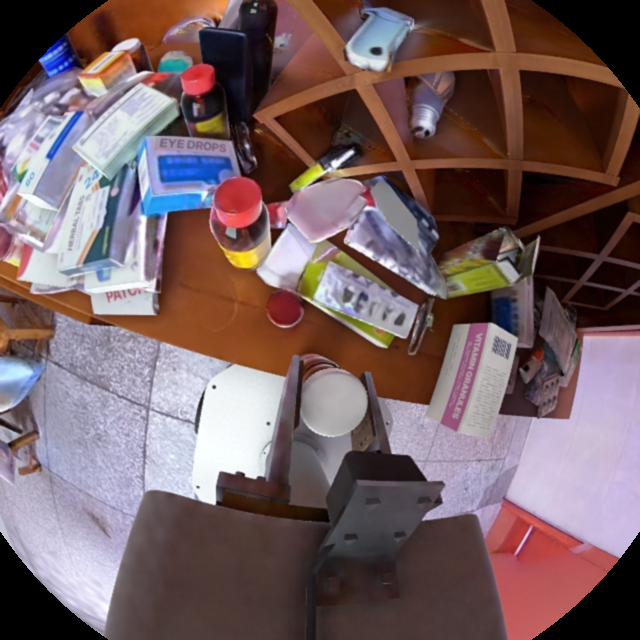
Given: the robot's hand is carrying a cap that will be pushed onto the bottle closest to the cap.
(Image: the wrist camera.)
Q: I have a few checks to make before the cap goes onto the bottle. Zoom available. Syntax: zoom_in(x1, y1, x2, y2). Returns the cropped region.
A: zoom_in(290, 350, 390, 450)
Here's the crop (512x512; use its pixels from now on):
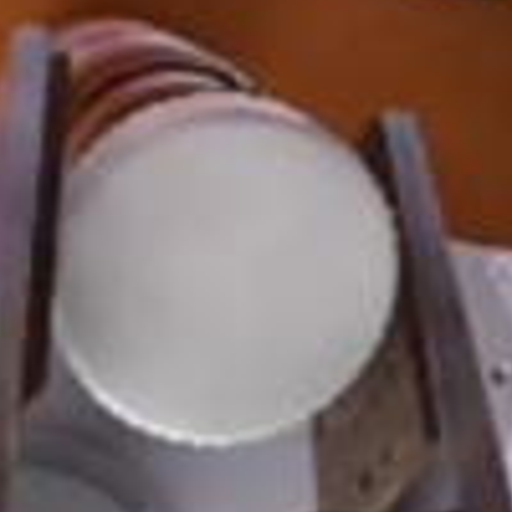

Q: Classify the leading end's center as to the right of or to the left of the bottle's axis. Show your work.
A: Leading end at x=210, y=256, bottle at x=183, y=197
Gap along the axis ≈ 30.5 mm
Pushed straight on, it lands at x=156, y=198
Its miss has a component of 27.9 px left
Scale that way ≈ 7.49 px/mm
Offset = 27.9 / 7.49 = 3.7 mm
Answer: left

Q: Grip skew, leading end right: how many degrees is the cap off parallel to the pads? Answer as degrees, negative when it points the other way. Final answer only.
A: 0

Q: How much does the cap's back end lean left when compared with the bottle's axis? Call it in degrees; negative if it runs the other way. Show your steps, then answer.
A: Leading end at x=210, y=256
10 mm back along its center line: x=230, y=283
If it were straight, that would be at x=232, y=280
The difference has a component of 2.2 px left
At about 9.52 px/mm, that's 2.2 / 9.52 = 0.2 mm
Its back end leans asin(0.2 / 10) = 1° that way, so its leading end points right
Answer: 1

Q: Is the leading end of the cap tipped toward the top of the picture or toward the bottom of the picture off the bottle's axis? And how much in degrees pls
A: 2° up
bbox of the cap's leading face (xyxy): [41, 91, 370, 410]
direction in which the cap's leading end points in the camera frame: [-0.17, 0.01, 0.99]
